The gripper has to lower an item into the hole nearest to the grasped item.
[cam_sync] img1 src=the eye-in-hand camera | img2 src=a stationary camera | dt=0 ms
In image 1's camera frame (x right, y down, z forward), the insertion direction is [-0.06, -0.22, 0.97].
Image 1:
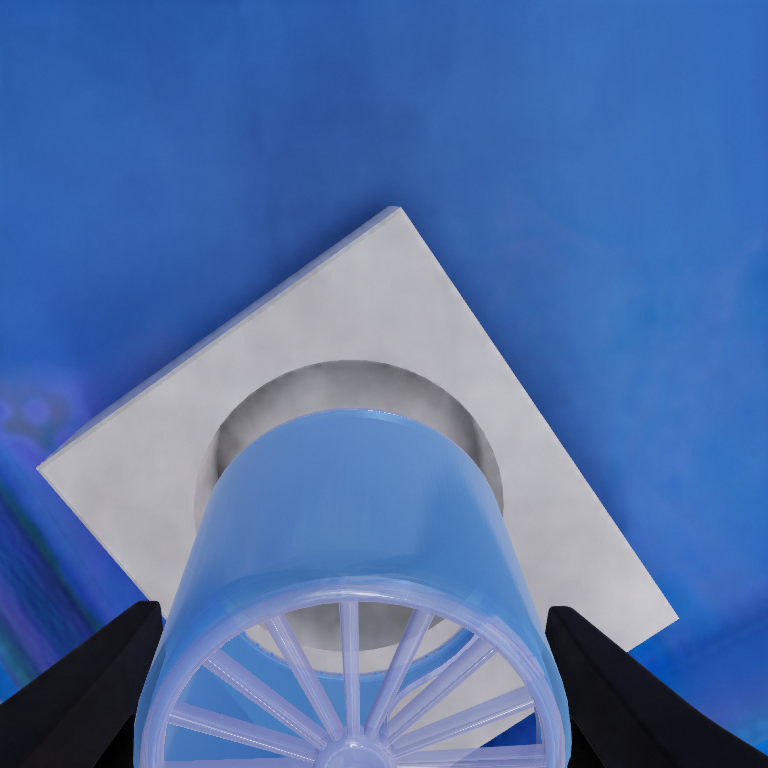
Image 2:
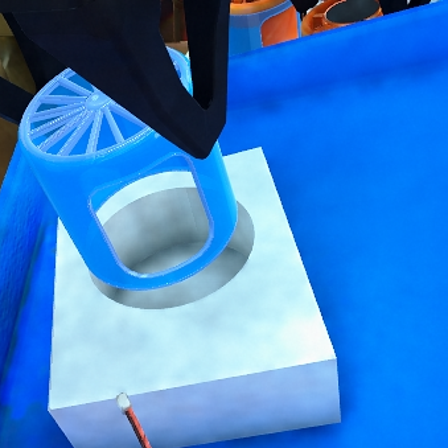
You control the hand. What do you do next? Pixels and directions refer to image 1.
Tilt the item's rear end 5° nearer to the camera, pivoting on its leading end. Move the item 3.0 mm nearer to the camera. Then guide it straight in.
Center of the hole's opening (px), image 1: (350, 511)
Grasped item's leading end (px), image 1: (352, 550)
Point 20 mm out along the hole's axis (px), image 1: (352, 554)
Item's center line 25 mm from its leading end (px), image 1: (353, 629)
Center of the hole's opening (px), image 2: (167, 243)
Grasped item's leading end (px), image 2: (156, 225)
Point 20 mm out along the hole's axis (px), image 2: (154, 202)
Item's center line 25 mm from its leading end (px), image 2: (133, 173)
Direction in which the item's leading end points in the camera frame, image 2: [0.37, 0.62, 0.69]
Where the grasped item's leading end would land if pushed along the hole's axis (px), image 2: (164, 249)
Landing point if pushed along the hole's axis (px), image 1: (351, 525)
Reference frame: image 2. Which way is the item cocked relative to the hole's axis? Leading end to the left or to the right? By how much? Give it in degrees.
4° right
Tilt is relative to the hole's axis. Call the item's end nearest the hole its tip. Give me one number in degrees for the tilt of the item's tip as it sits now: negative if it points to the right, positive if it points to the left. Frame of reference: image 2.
-4°
